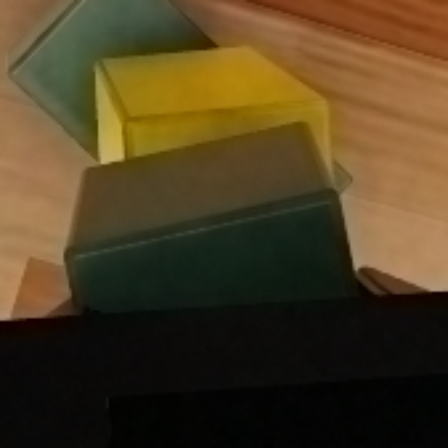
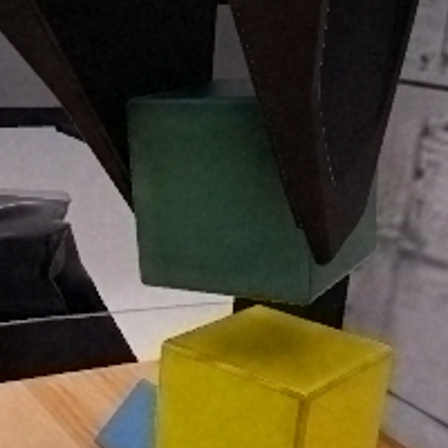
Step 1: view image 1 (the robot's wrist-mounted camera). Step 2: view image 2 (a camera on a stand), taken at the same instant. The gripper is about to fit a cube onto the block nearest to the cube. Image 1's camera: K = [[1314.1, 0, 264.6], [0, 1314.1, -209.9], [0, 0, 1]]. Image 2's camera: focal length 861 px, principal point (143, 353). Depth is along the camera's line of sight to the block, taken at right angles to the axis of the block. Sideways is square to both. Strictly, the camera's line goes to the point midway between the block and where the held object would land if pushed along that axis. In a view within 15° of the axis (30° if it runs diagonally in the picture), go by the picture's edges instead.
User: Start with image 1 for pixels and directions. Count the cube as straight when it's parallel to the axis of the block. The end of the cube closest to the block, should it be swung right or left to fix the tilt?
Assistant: It should be swung left.

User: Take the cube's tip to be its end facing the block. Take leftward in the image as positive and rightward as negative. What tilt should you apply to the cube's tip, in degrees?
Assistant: 8°

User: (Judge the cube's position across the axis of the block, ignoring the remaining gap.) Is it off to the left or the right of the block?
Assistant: left

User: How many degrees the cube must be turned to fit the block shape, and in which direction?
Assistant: 8° clockwise

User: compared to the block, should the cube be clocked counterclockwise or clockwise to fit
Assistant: clockwise

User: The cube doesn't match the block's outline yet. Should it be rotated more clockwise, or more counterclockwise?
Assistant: It should be rotated more clockwise.

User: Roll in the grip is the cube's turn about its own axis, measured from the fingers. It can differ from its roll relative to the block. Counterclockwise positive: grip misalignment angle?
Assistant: +9°

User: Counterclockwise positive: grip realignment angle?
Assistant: -9°

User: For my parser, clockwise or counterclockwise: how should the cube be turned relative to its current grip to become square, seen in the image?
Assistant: clockwise
